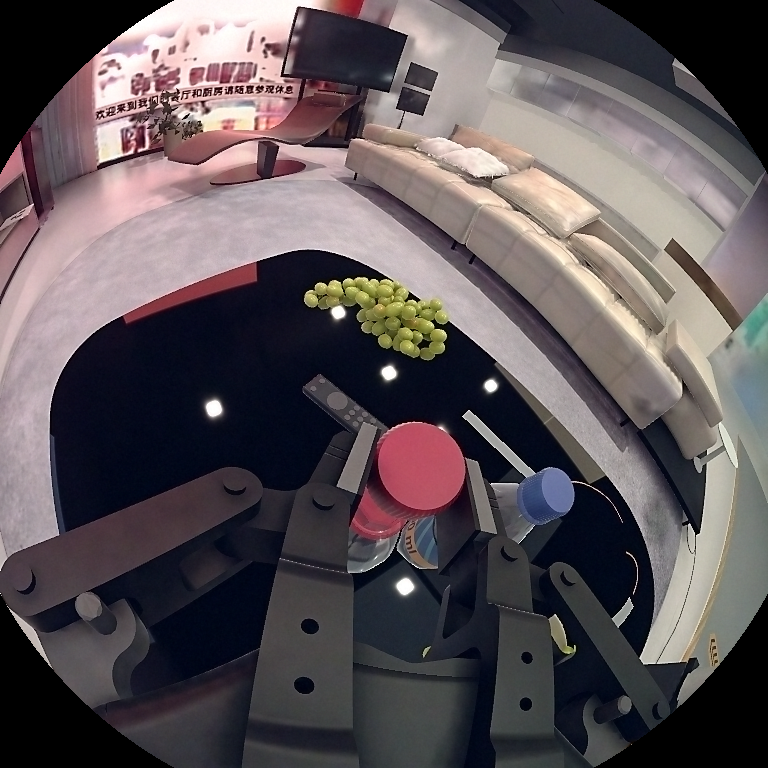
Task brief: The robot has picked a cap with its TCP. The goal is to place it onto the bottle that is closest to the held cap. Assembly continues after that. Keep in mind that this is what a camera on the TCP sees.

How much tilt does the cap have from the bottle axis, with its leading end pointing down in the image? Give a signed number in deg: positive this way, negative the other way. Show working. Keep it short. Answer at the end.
Leading end at (409, 476)
10 mm back along its center line: (417, 469)
If it were straight, that would be at (419, 467)
The difference has a component of 2.7 px down in the image
At about 2.97 px/mm, that's 2.7 / 2.97 = 0.9 mm
Its back end leans asin(0.9 / 10) = 5° that way, so its leading end points up in the image
So: -5
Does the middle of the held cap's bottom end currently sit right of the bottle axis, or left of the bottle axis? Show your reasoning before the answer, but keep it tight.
Leading end at (409, 476), bottle at (385, 497)
Gap along the axis ≈ 26.3 mm
Pushed straight on, it lands at (388, 495)
Its miss has a component of 3.3 px right
Scale that way ≈ 2.32 px/mm
Offset = 3.3 / 2.32 = 1.4 mm
So: Right
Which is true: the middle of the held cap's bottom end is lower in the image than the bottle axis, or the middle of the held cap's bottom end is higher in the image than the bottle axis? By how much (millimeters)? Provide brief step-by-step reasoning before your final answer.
Leading end at (409, 476), bottle at (385, 497)
Gap along the axis ≈ 26.3 mm
Pushed straight on, it lands at (388, 495)
Its miss has a component of 2.2 px up in the image
Scale that way ≈ 2.27 px/mm
Offset = 2.2 / 2.27 = 1.0 mm
So: Higher, 1.0 mm
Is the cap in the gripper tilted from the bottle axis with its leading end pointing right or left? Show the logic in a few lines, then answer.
Leading end at (409, 476)
10 mm back along its center line: (417, 469)
If it were straight, that would be at (419, 467)
The difference has a component of 1.8 px left
At about 3.0 px/mm, that's 1.8 / 3.0 = 0.6 mm
Its back end leans asin(0.6 / 10) = 3° that way, so its leading end points right
So: Right
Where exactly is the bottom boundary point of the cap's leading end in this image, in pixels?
(409, 520)
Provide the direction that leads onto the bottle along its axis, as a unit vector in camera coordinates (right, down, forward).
[-0.25, 0.57, 0.78]
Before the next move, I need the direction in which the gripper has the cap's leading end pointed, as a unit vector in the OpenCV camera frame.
[-0.19, 0.50, 0.84]
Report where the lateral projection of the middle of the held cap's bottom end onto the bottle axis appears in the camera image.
(405, 479)
